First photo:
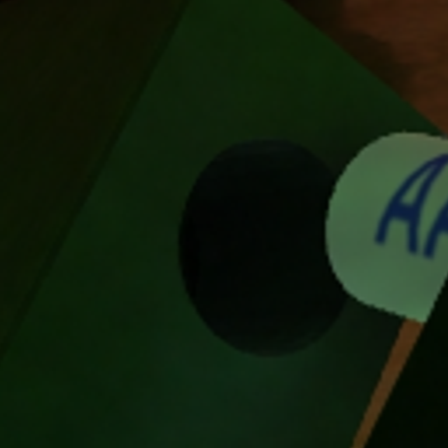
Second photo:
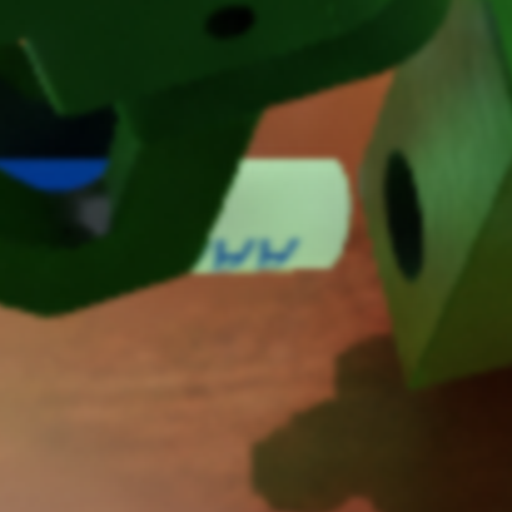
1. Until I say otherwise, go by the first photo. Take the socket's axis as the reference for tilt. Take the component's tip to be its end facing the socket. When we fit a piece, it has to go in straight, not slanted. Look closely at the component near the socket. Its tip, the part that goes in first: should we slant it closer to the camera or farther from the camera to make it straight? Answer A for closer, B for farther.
A
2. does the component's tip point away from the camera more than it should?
yes
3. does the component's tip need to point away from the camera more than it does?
no
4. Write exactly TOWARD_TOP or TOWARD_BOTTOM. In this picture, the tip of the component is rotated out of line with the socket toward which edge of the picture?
TOWARD_TOP
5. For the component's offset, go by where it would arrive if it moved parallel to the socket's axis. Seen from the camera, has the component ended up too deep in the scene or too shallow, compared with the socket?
Too deep
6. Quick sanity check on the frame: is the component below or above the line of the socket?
Above
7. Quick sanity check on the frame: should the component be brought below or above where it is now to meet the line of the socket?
Below
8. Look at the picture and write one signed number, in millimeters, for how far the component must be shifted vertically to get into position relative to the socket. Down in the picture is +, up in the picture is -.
+0.9 mm
